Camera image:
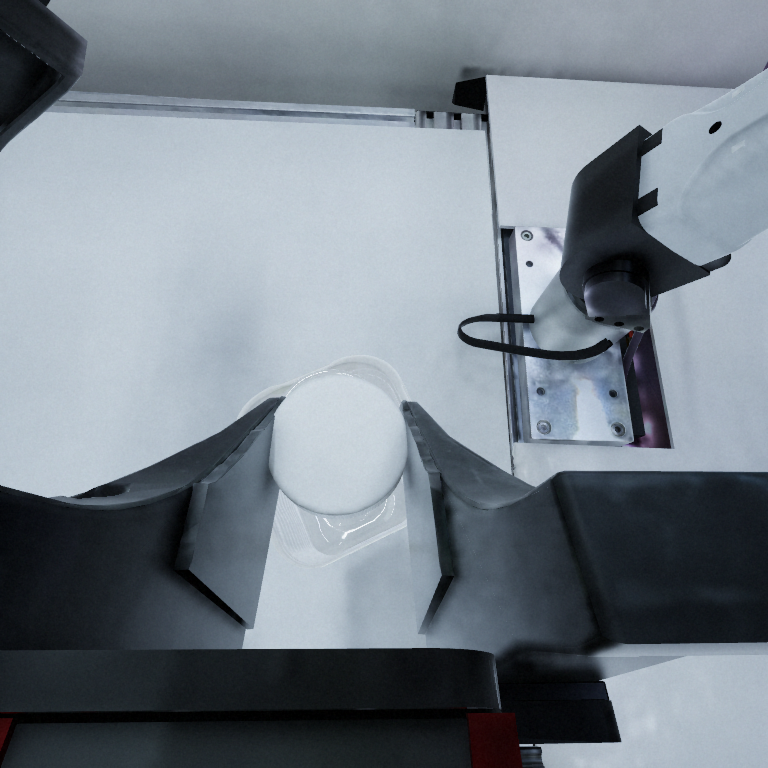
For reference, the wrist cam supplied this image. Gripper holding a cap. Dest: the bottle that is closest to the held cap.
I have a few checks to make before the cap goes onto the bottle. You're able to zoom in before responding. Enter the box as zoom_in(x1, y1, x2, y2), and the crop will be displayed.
zoom_in(150, 310, 480, 640)
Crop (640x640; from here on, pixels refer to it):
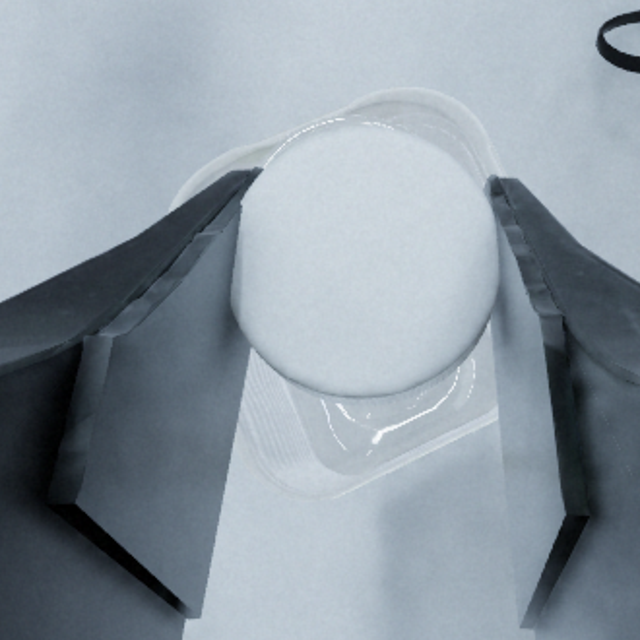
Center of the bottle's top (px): [351, 214]
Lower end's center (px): [368, 272]
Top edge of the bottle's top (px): [354, 113]
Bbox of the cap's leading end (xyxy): [237, 151, 496, 405]
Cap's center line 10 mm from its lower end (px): [364, 257]
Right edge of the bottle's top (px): [459, 216]
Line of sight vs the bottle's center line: 15°
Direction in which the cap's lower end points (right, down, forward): [-0.04, 0.34, 0.94]
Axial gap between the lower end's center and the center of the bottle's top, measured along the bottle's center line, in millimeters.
Hard to tell from nearly end-on: roughly 0 to 12 mm. A look from the side would help.
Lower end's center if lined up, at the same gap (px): [348, 204]
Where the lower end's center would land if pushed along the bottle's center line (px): [370, 280]
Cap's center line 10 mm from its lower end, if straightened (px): [365, 259]
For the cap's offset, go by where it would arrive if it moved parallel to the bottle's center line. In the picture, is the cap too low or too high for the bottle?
It's too low in the picture.
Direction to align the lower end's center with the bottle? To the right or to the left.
Left
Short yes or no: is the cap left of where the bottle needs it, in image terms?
No
